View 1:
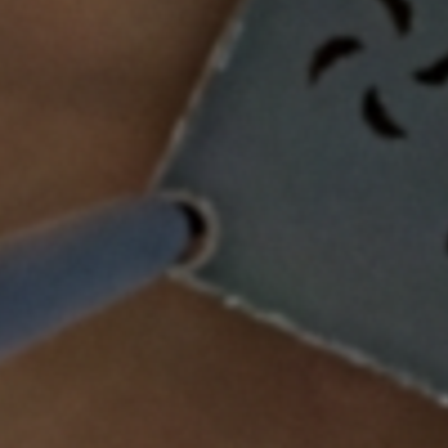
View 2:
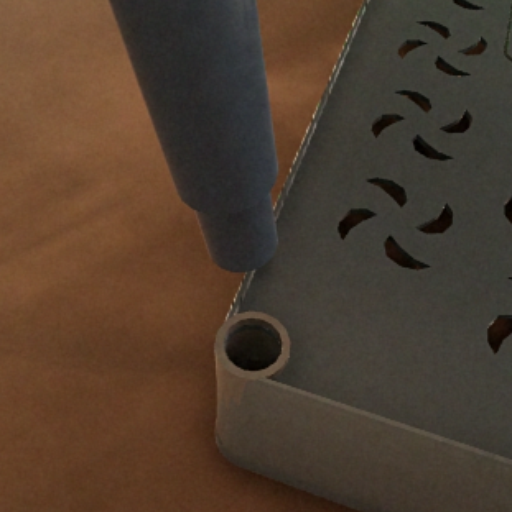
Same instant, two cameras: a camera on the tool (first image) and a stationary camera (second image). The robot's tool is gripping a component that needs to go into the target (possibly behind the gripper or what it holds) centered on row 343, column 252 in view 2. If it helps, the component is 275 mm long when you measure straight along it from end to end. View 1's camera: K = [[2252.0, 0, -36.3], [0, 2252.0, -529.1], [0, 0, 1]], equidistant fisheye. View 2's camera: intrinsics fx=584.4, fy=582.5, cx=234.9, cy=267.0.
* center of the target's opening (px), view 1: (175,233)
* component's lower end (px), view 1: (154,230)
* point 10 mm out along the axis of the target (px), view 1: (172,237)
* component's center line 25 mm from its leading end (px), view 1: (124,243)
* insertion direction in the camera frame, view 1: [0.14, 0.24, 0.96]
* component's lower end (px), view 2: (242,243)
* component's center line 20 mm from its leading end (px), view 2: (223,164)
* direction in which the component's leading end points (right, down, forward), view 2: [0.15, 0.55, 0.82]
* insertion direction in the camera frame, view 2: [0.00, 0.57, 0.82]
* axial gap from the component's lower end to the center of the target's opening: 32.3 mm
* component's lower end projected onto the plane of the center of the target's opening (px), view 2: (241,331)
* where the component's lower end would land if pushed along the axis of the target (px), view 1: (164,215)
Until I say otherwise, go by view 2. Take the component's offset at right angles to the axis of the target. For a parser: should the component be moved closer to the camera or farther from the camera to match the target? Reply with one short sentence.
It should be moved closer to the camera.
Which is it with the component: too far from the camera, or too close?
Too far from the camera, 3.1 mm.
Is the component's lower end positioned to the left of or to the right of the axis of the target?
left
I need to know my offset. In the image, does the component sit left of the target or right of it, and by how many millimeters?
Left of it, 2.6 mm
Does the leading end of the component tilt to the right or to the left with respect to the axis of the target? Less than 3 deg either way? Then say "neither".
right
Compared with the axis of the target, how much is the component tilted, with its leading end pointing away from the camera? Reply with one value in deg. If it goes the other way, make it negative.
2
